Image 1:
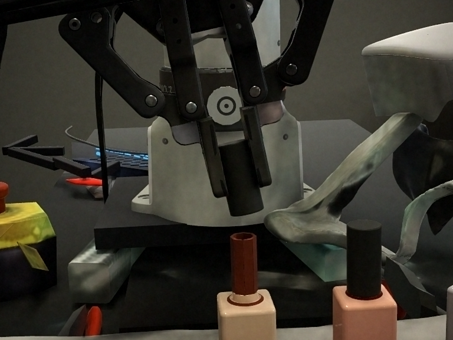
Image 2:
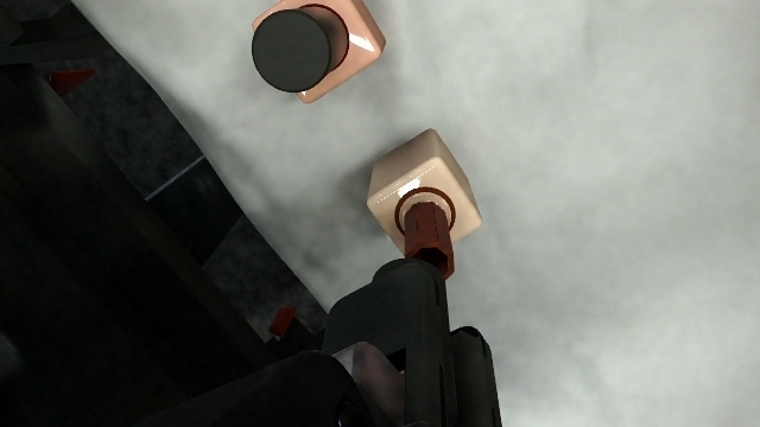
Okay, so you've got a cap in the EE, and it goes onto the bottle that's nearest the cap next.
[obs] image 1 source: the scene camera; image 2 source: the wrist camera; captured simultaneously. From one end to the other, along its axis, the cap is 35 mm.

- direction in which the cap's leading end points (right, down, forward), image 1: [0.22, 0.97, 0.11]
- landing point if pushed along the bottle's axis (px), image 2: (408, 264)

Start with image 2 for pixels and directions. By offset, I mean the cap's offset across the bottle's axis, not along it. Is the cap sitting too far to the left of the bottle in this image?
Yes

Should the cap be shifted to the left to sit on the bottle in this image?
No
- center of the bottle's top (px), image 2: (429, 264)

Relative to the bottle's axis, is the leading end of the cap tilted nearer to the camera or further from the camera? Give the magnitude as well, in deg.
12° nearer

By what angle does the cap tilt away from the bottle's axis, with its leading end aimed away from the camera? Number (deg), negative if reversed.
-12
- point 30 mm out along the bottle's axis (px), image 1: (241, 175)
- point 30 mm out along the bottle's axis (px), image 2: (436, 334)
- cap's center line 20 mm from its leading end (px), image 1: (238, 172)
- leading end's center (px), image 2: (408, 286)
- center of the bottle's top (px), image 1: (243, 236)
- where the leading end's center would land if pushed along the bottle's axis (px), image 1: (247, 233)
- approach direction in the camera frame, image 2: [0.04, -0.37, 0.93]

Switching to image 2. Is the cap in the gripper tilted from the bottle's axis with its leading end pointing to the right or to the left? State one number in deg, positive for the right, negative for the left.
+1
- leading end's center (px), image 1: (247, 211)
